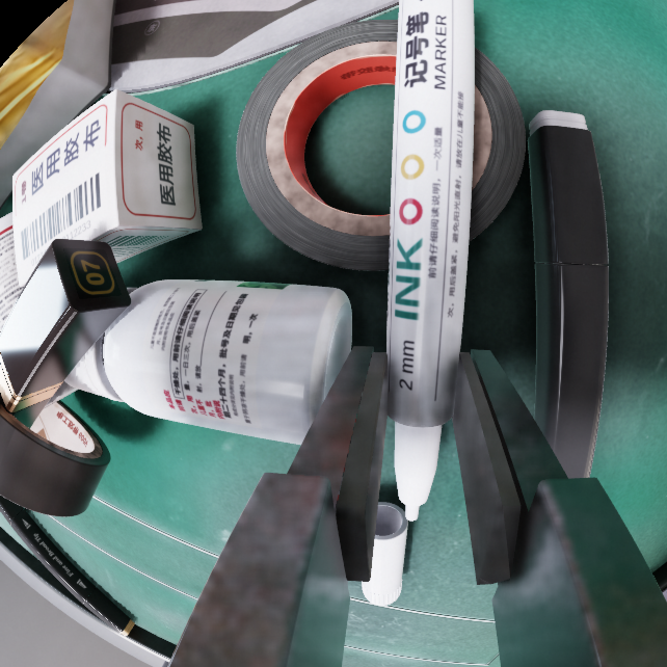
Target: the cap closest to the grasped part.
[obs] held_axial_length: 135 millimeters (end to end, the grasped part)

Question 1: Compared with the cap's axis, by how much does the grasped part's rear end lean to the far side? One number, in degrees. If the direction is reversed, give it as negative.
6
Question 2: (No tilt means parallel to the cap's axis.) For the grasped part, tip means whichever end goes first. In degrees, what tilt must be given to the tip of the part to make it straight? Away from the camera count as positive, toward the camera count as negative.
+6°
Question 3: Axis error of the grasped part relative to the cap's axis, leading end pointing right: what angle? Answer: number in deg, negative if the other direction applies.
0
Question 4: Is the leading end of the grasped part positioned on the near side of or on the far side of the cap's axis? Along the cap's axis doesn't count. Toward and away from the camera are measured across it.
near side
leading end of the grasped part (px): [411, 519]
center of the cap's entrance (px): [382, 520]
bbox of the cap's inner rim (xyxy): [362, 505, 401, 535]
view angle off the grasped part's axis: 46°
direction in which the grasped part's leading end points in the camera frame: [-0.03, 0.91, 0.42]
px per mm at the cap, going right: 3.5
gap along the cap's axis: 6.1 mm
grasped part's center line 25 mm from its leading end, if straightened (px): [418, 446]
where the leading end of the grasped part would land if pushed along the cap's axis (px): [410, 533]
